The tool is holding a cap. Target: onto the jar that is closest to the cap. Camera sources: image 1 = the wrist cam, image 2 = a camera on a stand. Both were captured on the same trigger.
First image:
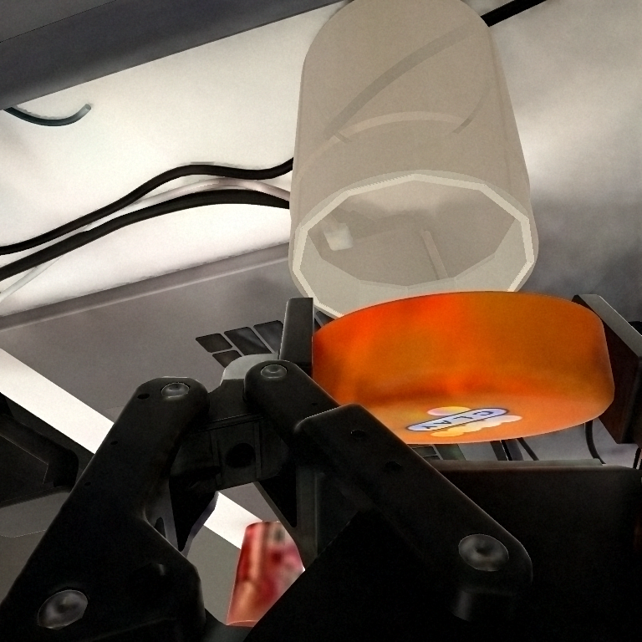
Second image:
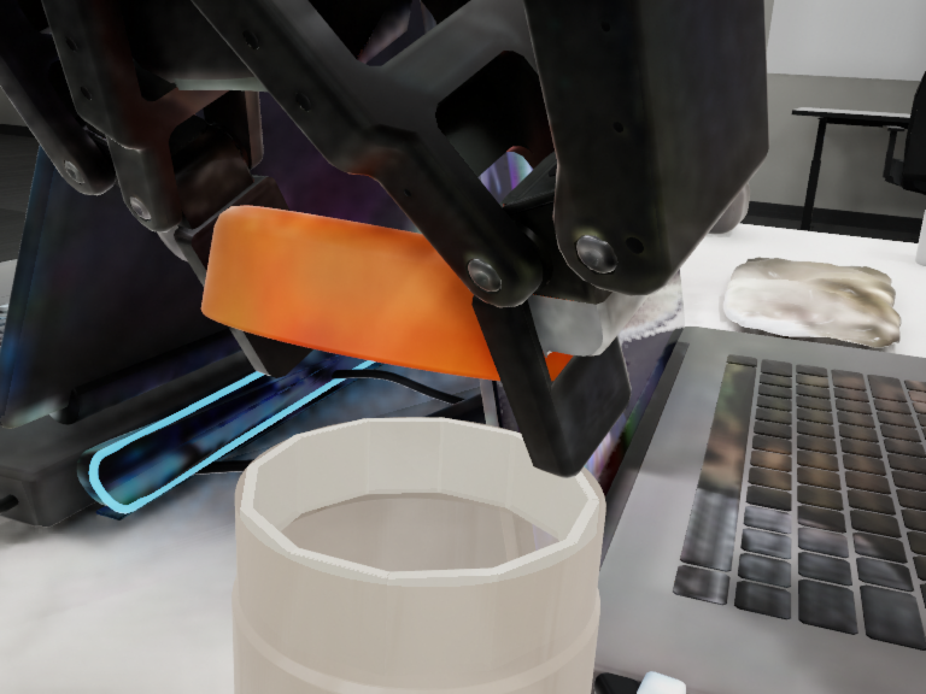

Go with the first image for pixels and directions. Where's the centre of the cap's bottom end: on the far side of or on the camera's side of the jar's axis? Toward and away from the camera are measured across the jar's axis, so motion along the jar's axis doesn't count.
Far side
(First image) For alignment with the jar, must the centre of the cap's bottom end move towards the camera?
Yes
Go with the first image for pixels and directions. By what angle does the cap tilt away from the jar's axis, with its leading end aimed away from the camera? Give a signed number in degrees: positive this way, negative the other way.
-15
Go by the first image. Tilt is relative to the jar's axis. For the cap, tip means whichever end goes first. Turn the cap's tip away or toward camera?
away
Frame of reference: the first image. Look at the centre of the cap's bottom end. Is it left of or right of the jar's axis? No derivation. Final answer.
Right
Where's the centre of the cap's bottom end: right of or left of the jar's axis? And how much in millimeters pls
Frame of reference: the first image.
8 mm right
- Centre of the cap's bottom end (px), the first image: [448, 346]
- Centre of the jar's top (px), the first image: [410, 265]
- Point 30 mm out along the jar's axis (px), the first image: [416, 359]
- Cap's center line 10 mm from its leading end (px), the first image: [452, 384]
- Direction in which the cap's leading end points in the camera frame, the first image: [-0.01, -0.94, 0.35]
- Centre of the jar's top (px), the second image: [420, 483]
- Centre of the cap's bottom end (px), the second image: [401, 344]
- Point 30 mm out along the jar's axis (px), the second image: [427, 326]
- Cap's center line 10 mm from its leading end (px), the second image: [411, 290]
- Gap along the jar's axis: 24 mm
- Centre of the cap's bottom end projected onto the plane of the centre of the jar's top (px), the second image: [397, 464]
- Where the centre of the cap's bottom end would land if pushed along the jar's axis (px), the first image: [441, 272]
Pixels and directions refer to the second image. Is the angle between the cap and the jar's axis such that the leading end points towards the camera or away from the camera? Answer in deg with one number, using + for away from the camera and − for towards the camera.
-12
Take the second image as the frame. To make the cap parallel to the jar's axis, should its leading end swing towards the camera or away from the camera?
Away
